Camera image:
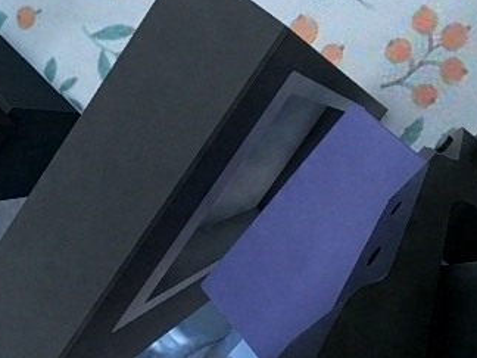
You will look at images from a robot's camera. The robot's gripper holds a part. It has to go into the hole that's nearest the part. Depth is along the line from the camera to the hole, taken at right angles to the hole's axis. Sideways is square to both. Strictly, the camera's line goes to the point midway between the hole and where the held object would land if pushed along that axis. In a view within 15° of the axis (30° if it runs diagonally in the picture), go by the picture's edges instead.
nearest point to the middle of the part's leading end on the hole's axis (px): (309, 203)
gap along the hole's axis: 15 mm
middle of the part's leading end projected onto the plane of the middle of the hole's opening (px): (295, 166)

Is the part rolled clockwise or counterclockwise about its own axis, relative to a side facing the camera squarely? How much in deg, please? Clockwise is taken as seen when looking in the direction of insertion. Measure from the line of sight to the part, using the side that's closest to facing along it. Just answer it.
counterclockwise, 17°

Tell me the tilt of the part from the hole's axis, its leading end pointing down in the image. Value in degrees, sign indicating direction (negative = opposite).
-5

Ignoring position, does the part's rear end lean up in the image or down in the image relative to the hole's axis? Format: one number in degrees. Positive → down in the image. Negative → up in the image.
5
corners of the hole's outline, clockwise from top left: (291, 92), (357, 115), (278, 225), (141, 306)
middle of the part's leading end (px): (322, 187)
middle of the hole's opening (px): (282, 181)

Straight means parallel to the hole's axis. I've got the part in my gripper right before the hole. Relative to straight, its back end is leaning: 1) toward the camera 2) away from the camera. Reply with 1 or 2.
1

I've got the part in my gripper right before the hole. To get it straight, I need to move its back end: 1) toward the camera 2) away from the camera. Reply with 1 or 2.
2

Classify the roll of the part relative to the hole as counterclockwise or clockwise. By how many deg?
clockwise, 5°

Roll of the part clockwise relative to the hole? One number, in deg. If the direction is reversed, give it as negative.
5
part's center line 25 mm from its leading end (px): (366, 229)
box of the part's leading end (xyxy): [196, 100, 390, 286]
